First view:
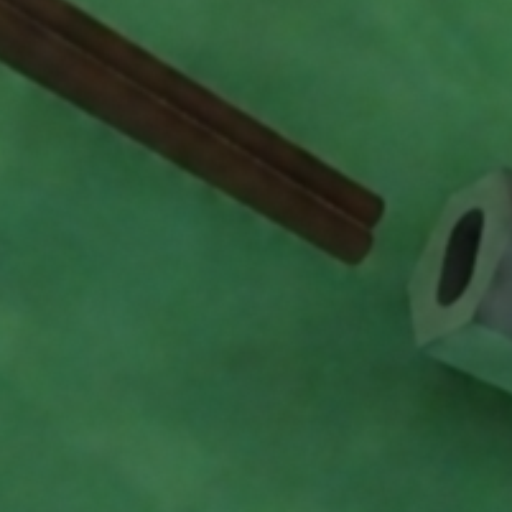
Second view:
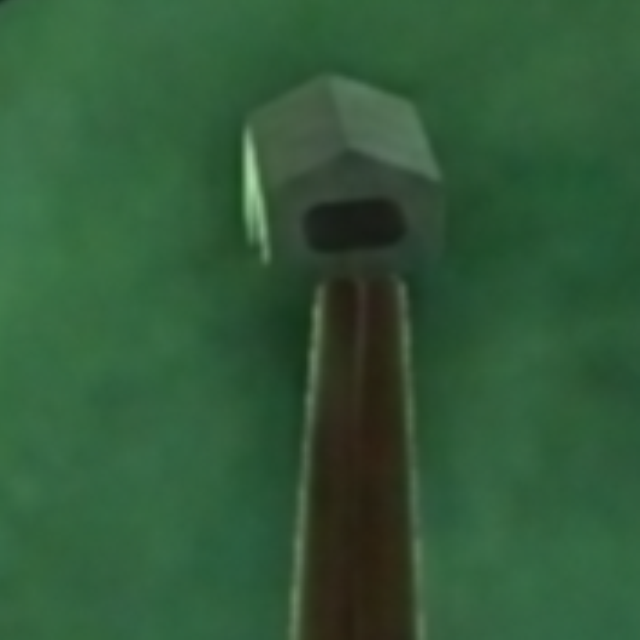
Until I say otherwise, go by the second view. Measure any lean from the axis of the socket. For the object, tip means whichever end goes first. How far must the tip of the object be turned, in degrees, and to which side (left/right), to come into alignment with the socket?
6 degrees, left
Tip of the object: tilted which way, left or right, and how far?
6° to the right
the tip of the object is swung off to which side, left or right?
right
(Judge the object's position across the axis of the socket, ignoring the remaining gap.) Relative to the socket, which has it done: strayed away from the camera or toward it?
away
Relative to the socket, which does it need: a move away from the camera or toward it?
toward
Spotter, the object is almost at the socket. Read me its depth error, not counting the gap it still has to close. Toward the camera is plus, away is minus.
-4 mm
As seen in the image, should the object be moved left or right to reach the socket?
Right
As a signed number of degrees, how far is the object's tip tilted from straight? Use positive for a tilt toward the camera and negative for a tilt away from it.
-2°
